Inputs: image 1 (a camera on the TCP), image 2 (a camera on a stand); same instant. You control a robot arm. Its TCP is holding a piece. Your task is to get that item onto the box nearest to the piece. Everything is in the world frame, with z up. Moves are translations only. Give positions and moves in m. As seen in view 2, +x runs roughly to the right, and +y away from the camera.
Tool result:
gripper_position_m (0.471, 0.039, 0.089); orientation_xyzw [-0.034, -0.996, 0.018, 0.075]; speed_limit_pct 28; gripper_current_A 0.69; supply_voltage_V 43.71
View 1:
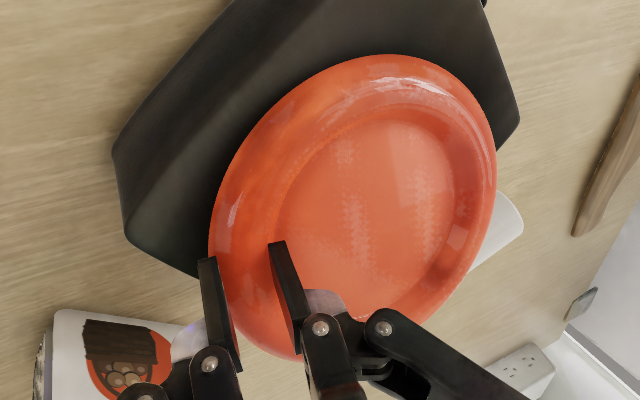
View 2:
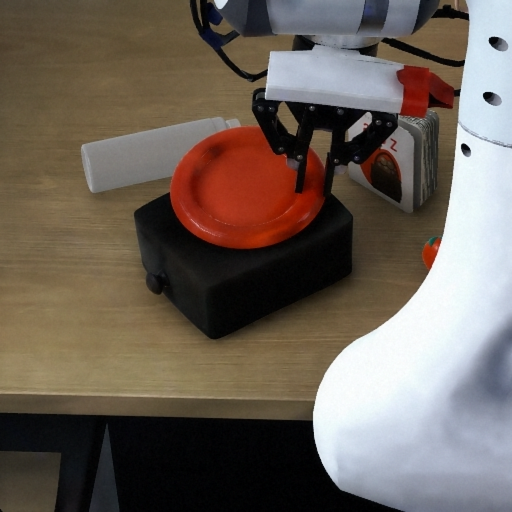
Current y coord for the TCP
0.039
